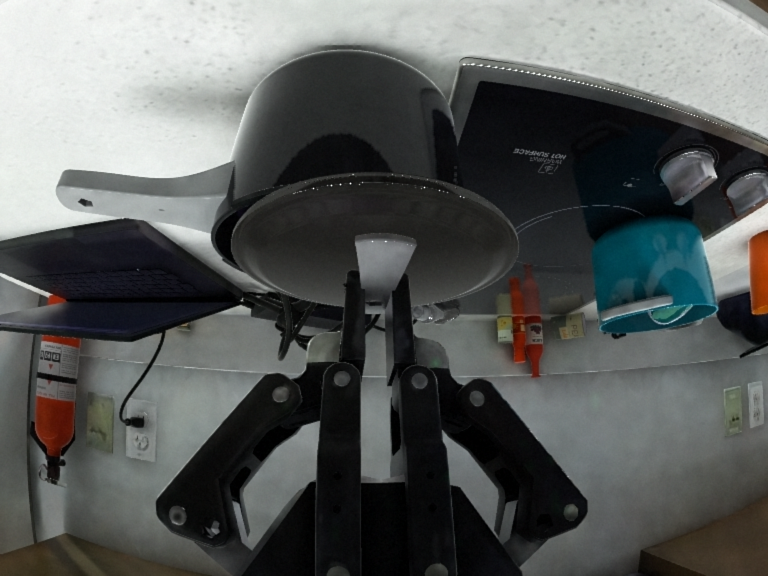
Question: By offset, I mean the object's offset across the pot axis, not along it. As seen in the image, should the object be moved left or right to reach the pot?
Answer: Left

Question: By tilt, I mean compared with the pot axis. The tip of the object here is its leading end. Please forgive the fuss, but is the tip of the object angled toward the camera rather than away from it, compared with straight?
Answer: No

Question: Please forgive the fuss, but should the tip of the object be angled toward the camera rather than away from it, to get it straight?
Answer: Yes

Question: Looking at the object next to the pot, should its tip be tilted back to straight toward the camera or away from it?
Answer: Its tip should be tilted back toward the camera.

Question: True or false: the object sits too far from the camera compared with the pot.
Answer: False

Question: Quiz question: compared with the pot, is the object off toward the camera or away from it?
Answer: Toward it

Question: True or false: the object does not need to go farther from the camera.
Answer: False
